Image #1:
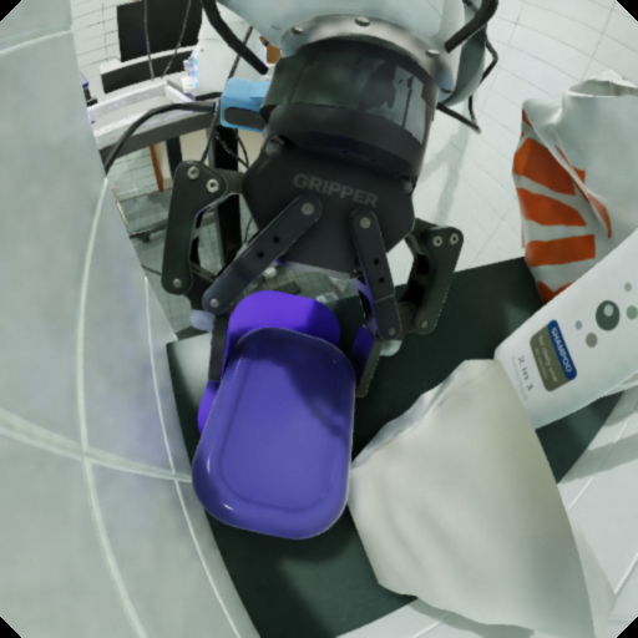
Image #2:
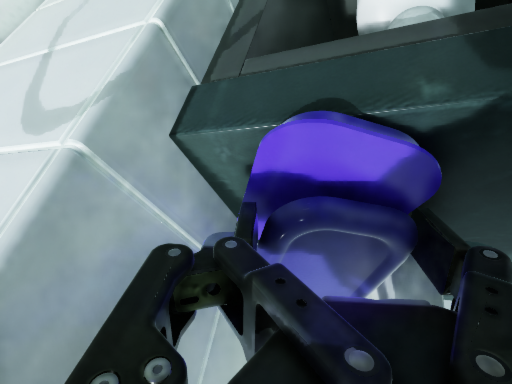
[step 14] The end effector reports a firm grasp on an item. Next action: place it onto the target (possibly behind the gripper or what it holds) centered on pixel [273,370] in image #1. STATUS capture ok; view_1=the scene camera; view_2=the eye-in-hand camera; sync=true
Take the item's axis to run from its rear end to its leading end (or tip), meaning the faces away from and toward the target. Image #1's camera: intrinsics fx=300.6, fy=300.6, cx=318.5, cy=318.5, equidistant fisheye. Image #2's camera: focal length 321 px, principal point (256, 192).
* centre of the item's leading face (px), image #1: (284, 419)
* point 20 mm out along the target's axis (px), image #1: (273, 355)
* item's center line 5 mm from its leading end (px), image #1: (286, 415)
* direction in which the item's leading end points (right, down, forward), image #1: [-0.29, 0.68, 0.67]
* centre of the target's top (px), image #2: (316, 210)
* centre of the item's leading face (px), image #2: (316, 270)
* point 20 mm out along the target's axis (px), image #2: (311, 249)
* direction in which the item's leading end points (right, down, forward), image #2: [0.05, -0.72, 0.69]
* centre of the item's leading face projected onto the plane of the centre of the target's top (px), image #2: (319, 240)
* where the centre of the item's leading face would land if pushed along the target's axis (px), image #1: (283, 426)
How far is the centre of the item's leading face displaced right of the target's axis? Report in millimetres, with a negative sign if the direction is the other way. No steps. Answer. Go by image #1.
7
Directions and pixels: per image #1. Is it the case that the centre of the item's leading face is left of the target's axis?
no
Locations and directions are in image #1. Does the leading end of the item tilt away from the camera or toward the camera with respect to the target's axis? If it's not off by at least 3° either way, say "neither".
toward
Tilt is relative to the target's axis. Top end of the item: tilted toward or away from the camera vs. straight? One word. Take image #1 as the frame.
away
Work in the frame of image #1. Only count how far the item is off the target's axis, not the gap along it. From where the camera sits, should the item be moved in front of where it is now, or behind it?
behind
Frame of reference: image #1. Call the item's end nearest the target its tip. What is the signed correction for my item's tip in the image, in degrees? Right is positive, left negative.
9°
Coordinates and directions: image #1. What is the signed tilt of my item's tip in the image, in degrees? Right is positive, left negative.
-9°
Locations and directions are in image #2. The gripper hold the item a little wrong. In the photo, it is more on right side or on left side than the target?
Right side
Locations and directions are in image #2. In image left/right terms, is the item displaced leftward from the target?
No
